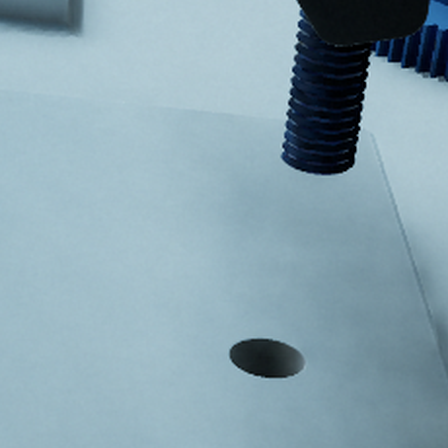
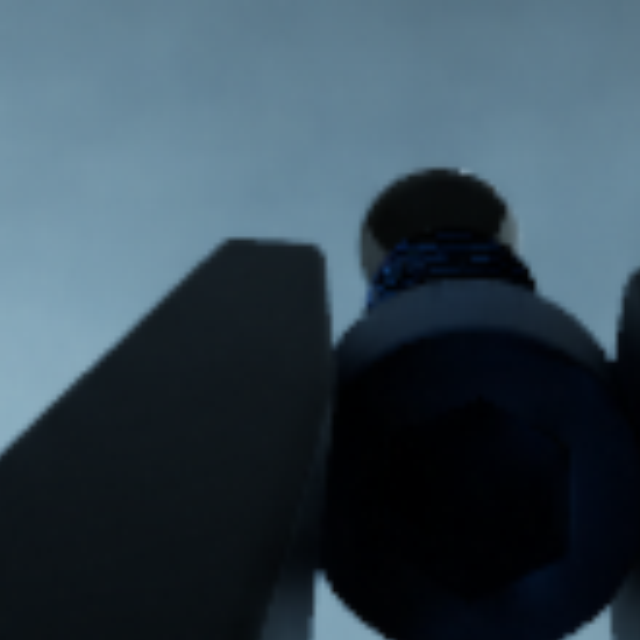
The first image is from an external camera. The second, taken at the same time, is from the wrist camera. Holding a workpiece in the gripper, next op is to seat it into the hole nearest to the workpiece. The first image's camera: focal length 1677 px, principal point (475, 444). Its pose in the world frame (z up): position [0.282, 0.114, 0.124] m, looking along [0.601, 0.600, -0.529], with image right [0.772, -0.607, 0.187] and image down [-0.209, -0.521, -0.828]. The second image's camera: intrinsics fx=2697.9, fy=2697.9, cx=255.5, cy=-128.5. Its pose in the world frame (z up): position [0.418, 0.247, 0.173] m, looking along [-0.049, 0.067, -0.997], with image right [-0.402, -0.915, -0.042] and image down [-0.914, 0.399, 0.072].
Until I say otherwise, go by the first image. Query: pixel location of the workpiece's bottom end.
(318, 160)
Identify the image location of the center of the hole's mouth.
(267, 357)
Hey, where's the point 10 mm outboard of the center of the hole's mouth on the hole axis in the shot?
(278, 284)
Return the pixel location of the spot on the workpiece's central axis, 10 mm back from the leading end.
(329, 76)
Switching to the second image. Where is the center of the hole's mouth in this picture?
(440, 248)
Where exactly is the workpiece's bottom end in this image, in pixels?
(452, 310)
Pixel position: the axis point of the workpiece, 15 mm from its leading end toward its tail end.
(463, 399)
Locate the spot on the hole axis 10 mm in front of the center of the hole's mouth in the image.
(445, 287)
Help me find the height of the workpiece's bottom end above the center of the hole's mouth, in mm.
26.1
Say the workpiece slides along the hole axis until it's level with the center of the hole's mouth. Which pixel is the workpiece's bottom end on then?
(438, 203)
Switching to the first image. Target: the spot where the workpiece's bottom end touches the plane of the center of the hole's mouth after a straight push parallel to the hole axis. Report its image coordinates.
(288, 357)
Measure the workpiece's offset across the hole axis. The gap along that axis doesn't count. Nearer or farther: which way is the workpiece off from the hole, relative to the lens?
Farther
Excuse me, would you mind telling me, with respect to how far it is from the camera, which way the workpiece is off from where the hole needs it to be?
Too far from the camera
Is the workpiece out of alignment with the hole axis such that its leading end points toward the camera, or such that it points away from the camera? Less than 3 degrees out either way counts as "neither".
neither
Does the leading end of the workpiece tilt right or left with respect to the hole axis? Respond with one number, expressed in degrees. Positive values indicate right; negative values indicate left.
0.7
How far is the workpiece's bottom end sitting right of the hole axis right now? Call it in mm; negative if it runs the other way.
2.5
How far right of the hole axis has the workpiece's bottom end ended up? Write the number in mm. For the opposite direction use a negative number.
2.5
